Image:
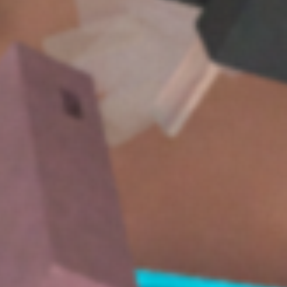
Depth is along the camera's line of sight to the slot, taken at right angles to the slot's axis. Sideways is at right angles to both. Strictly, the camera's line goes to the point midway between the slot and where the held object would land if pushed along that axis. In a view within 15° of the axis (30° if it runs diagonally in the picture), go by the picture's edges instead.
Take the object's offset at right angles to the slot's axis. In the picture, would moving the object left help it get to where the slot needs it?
Yes
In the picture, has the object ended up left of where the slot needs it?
No
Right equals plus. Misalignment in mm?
9 mm
